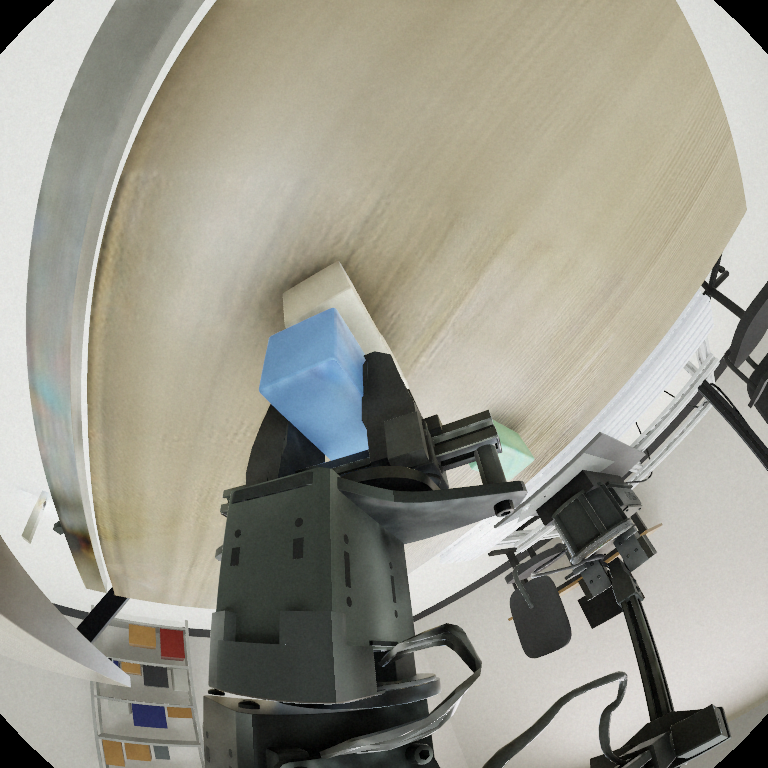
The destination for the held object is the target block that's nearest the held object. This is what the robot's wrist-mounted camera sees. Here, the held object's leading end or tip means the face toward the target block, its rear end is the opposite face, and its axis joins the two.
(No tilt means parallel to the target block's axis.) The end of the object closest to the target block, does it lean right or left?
It leans right.
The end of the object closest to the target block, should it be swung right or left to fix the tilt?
It should be swung left.
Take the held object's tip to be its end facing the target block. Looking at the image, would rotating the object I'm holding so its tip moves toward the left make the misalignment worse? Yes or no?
No
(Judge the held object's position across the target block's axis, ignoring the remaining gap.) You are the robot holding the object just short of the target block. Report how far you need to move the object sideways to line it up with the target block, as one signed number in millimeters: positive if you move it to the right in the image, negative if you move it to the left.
+8 mm
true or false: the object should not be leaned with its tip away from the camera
false
